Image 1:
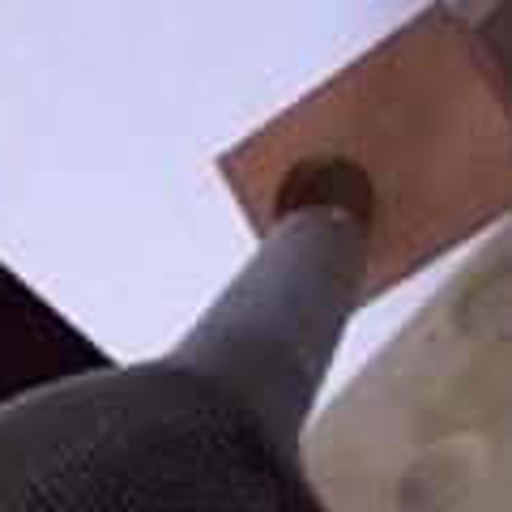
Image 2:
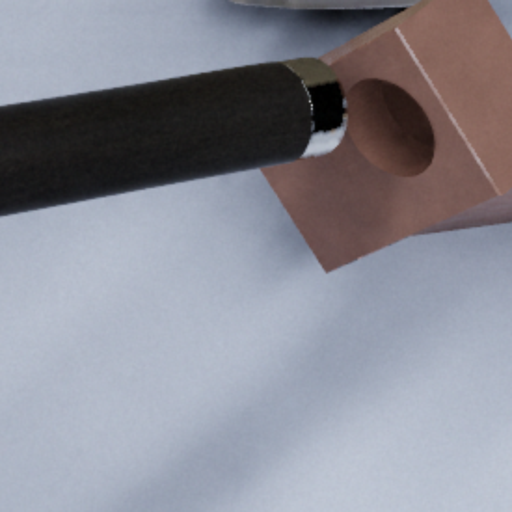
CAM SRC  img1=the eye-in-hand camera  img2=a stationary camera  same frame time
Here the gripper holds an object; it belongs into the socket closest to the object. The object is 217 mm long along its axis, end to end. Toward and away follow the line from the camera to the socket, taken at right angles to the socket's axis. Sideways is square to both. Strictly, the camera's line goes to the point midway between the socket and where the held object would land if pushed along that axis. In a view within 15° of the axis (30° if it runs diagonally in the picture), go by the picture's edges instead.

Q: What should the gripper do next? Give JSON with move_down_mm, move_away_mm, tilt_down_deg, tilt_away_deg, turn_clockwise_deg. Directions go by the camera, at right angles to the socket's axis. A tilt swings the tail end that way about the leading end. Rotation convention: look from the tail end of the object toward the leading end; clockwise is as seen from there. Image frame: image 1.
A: {"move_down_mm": -9.2, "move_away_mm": 7.0, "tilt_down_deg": -12, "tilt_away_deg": 17, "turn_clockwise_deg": 0}
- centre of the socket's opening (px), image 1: [324, 204]
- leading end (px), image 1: [320, 253]
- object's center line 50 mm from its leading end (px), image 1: [277, 316]
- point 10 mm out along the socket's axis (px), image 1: [305, 198]
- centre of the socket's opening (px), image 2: [388, 127]
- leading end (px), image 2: [320, 104]
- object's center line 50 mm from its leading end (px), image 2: [96, 143]
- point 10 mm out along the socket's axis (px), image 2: [357, 151]
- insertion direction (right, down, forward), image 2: [0.61, -0.48, 0.63]
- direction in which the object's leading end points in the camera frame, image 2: [0.79, -0.18, 0.59]
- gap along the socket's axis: 13.3 mm
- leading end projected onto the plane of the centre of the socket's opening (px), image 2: [362, 74]
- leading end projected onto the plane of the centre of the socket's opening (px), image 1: [345, 259]
